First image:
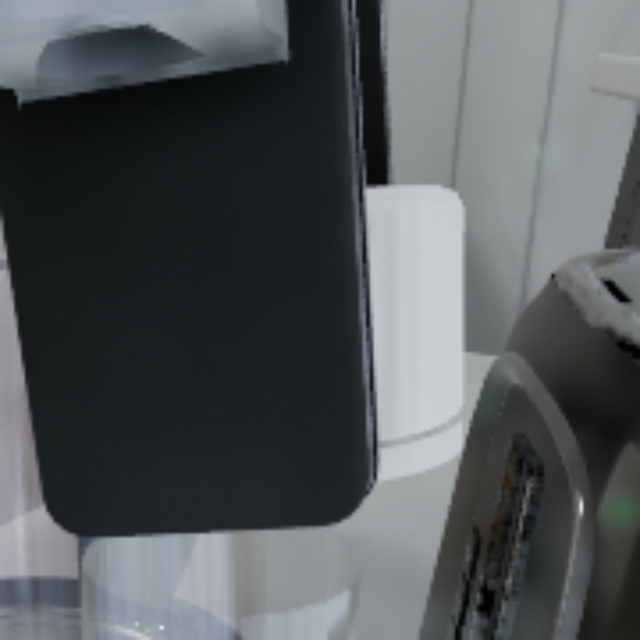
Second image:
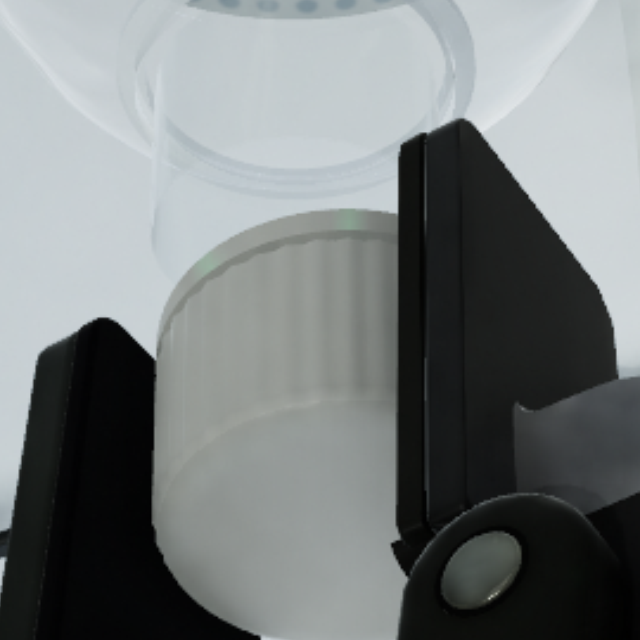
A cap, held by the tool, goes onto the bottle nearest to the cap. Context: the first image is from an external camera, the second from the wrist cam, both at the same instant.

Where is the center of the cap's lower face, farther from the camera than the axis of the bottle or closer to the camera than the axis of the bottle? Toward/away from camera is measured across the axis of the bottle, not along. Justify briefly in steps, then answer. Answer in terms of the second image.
The second image: leading end at (343, 349), bottle at (295, 239)
The first image: leading end at (277, 451), bottle at (220, 559)
Let g be the gap along the axis, d the offset away from the second image's camera, and s the offset to the right in the second image
s ≈ 3.4 mm
In the second image it looks 8.1 mm out along the axis: 0.76 g + 0.66 d - 0.01 s = 8.1
In the first image it looks 8.4 mm out along the axis: 0.93 g - 0.25 d + 0.26 s = 8.4
Solving: g = 8.7 mm, d = 2.3 mm
=> farther
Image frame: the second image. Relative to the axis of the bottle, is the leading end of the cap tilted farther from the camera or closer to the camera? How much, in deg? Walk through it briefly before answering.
Leading end at (343, 349)
10 mm back along its center line: (346, 448)
If it were straight, that would be at (345, 459)
The difference has a component of 10.2 px closer to the camera
At about 8.16 px/mm, that's 10.2 / 8.16 = 1.2 mm
Its tail end leans asin(1.2 / 10) = 7° that way, so its leading end points farther from the camera
=> farther, 7 deg
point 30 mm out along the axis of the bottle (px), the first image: (236, 154)
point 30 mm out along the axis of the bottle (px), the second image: (298, 576)
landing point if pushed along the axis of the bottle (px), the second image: (340, 259)
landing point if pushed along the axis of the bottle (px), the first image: (271, 557)
